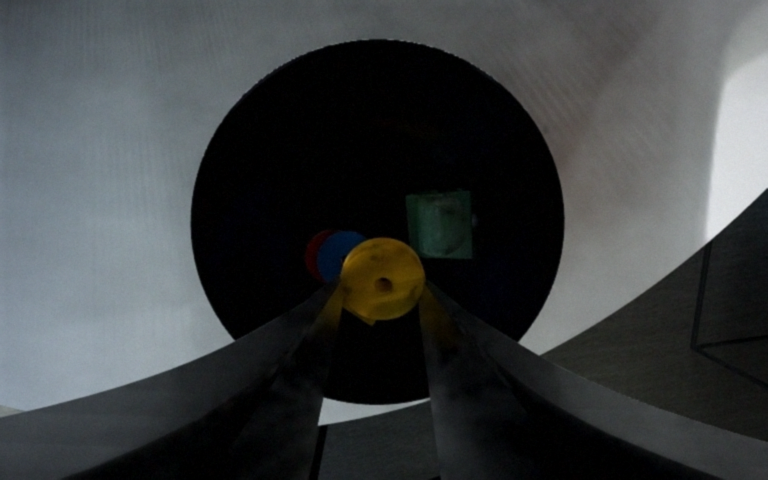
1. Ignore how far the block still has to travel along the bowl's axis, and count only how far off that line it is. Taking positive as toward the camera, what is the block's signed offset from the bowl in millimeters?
-9.9 mm
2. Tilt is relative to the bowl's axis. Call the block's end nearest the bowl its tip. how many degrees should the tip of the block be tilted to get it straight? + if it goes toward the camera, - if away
-8°
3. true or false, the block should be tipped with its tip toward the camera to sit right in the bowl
false
